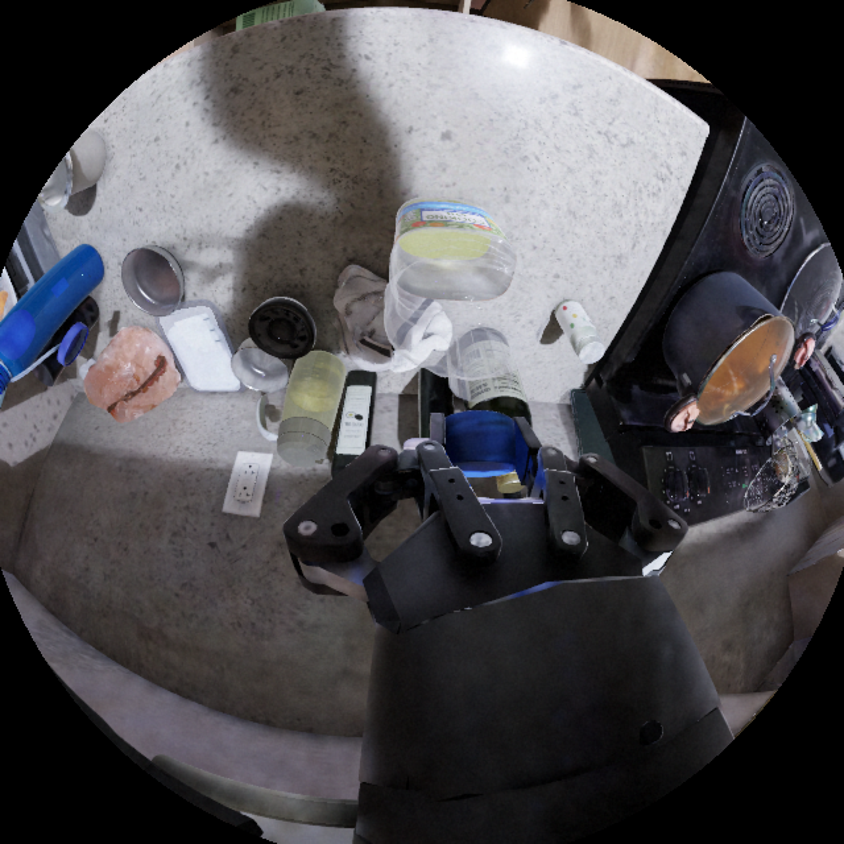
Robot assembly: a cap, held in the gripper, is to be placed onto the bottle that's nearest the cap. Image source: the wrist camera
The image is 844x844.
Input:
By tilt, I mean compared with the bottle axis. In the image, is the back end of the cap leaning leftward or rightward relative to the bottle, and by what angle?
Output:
Leftward, 7°
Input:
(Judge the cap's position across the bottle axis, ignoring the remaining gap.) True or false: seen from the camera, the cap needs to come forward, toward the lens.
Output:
True
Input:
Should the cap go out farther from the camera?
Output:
No
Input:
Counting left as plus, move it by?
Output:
-7 mm
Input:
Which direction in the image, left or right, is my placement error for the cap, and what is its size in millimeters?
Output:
Left, 7 mm
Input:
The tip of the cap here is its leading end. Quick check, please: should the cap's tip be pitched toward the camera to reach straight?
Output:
No
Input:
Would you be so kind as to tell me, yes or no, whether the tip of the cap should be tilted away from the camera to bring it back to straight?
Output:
Yes
